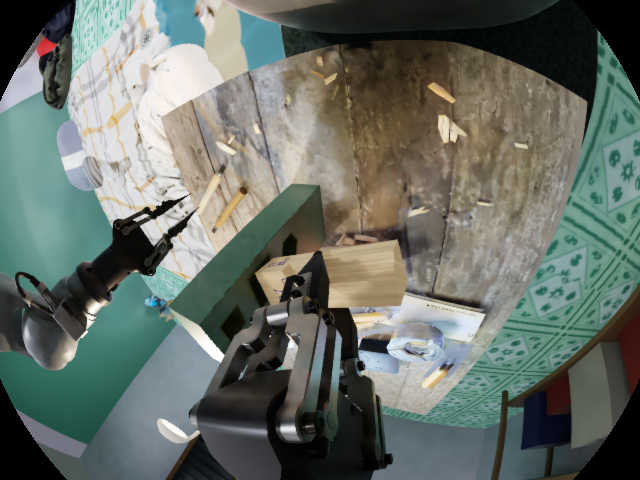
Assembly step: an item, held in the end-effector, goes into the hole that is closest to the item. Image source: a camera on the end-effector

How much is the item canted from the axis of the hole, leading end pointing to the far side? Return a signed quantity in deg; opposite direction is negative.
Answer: 17
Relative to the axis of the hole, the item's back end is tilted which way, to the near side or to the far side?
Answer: near side
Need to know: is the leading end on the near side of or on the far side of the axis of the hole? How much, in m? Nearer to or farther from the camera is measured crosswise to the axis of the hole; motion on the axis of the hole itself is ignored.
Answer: 0.0011 m to the near side
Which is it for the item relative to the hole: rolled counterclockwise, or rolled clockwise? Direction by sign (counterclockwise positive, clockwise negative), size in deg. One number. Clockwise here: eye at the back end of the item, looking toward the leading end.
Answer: -12
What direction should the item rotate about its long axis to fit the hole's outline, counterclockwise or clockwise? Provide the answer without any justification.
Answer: counterclockwise
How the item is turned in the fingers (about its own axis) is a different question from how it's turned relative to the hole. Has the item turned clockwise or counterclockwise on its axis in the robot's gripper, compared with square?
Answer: clockwise
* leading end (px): (272, 281)
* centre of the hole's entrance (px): (264, 282)
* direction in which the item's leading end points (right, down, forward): [-0.83, 0.15, 0.54]
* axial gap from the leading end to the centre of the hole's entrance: 0.0073 m
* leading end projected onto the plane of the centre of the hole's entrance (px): (264, 279)
